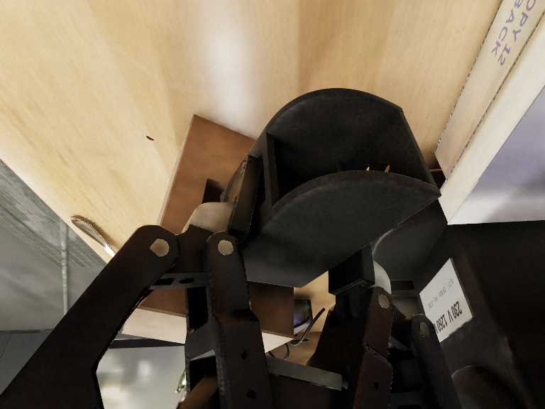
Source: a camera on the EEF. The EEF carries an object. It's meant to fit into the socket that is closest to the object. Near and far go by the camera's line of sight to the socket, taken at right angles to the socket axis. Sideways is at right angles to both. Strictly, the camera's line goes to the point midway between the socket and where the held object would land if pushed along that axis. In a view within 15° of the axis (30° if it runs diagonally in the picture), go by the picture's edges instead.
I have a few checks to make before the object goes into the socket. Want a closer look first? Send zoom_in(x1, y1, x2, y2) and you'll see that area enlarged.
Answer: zoom_in(110, 79, 440, 409)
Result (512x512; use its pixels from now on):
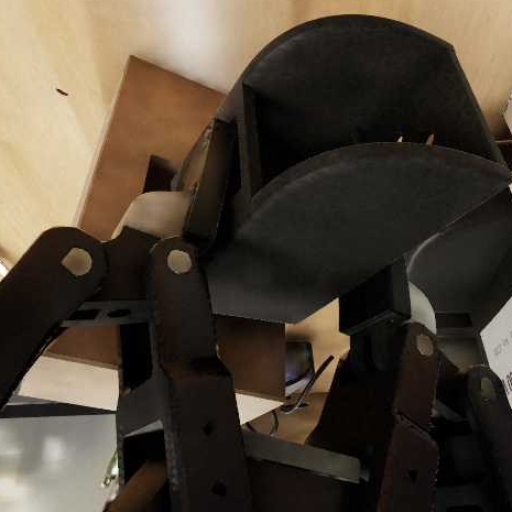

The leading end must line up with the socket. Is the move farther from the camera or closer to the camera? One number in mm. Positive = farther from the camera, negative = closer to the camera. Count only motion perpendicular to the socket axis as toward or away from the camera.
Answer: 7.0

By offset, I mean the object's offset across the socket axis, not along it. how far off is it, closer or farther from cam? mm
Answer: closer, 7.0 mm

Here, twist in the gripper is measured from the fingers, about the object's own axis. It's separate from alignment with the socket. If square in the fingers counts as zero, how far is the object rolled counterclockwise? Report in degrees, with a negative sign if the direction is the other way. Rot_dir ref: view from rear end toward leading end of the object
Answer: 8.9

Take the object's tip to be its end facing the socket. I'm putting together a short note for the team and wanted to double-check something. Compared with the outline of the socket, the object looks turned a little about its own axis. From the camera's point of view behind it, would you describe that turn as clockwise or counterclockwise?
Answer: Counterclockwise

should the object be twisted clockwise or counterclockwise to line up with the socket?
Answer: clockwise

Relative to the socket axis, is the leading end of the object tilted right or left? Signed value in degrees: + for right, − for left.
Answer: -1.0

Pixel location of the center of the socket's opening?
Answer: (204, 226)

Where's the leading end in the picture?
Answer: (232, 251)

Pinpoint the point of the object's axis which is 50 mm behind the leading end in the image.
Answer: (320, 161)

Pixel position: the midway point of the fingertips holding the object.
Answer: (292, 172)

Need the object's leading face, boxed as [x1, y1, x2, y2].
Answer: [165, 180, 297, 326]

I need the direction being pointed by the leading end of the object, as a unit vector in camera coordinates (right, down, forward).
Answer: [-0.48, 0.53, 0.70]

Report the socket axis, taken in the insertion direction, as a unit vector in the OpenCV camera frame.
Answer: [-0.46, 0.54, 0.70]

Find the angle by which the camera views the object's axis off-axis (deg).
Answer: 39.5 degrees

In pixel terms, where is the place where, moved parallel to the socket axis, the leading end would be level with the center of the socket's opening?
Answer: (221, 262)
